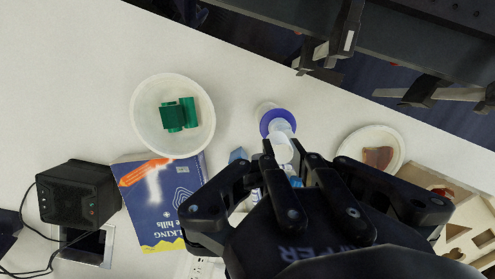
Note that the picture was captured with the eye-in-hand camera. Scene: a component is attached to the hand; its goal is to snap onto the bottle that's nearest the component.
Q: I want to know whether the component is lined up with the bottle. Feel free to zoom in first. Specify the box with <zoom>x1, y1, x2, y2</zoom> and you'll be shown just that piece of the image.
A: <zoom>220, 80, 320, 180</zoom>
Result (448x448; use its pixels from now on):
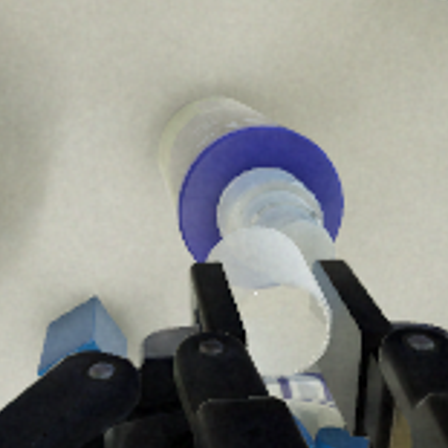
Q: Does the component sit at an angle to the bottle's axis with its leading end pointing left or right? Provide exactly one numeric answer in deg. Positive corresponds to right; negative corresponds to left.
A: -0.7
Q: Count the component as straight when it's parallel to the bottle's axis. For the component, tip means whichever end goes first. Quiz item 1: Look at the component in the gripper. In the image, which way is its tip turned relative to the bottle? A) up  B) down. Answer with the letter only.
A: A
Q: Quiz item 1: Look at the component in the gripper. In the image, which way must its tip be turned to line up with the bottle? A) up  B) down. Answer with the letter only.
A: B
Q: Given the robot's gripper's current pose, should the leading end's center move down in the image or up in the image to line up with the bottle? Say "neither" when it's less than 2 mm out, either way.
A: up
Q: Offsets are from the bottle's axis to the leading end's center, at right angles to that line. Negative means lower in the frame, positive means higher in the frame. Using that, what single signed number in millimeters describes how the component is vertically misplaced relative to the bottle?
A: -4.3 mm
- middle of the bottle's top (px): (299, 256)
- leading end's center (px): (253, 275)
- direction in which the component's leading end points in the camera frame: [-0.02, -0.35, 0.94]
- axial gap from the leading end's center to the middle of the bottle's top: 2.0 mm
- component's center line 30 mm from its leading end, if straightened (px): (277, 319)
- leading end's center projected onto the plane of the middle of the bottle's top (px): (252, 273)
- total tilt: 3.9°
